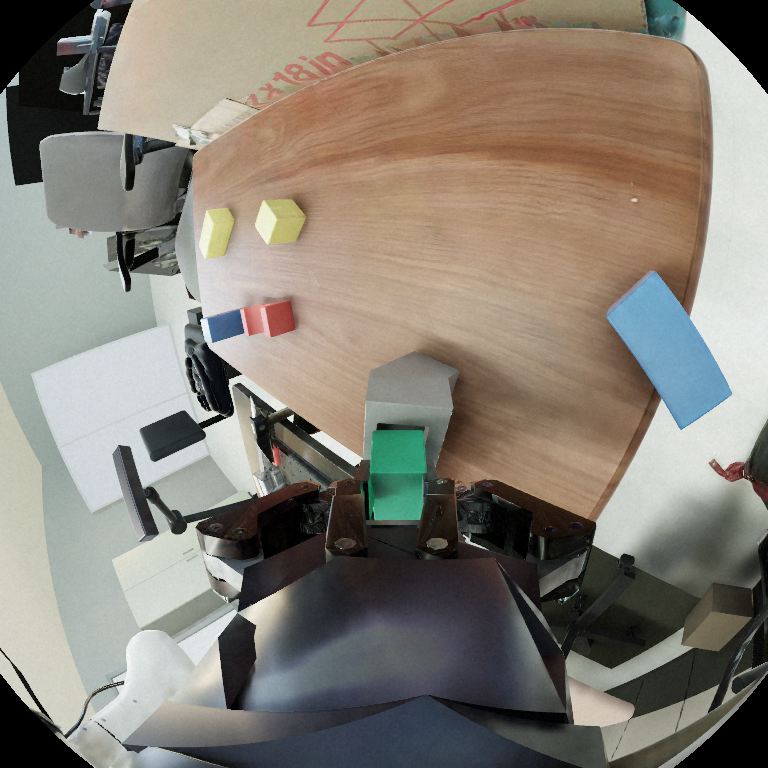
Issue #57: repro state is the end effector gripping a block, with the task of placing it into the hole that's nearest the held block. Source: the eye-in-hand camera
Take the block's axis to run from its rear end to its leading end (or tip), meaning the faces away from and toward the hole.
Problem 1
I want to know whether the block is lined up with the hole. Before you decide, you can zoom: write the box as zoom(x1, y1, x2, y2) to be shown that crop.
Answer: zoom(330, 390, 480, 540)
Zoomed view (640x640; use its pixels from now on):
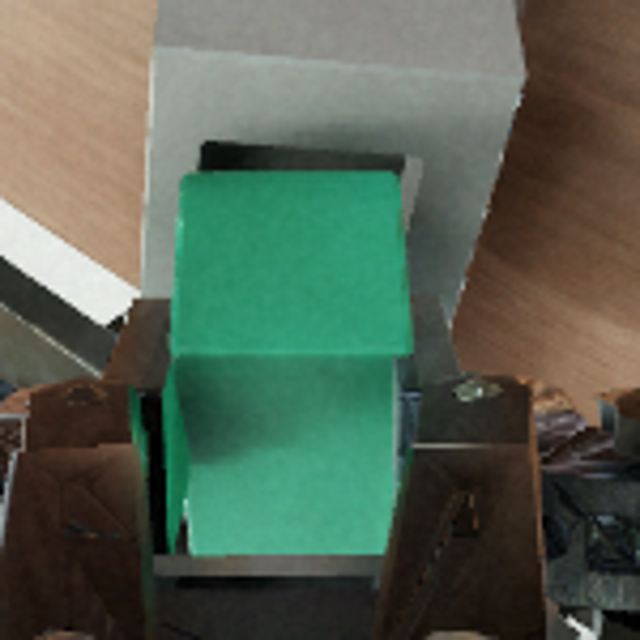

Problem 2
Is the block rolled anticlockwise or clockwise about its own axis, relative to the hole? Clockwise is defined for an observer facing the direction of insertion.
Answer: anticlockwise

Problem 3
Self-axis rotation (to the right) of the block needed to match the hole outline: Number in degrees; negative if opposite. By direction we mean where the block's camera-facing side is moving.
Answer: 6
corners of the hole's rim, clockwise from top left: (199, 139), (425, 157), (359, 415), (175, 401)

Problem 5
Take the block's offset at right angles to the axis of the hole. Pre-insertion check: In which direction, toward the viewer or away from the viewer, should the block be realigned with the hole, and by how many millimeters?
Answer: Away from the viewer, 2 mm

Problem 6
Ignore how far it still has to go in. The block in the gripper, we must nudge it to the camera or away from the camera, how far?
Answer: Away from the camera, 2 mm.
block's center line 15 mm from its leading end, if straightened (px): (287, 394)
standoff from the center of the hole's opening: 4 mm
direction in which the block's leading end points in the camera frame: [0.03, -0.64, 0.77]
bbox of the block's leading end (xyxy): [178, 167, 400, 419]

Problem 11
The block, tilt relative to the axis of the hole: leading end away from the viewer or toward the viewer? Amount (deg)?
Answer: toward, 1 degree

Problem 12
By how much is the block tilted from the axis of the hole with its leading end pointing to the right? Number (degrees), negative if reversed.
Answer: -1
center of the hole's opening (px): (288, 293)
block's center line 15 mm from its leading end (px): (288, 395)
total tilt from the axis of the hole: 1 degree
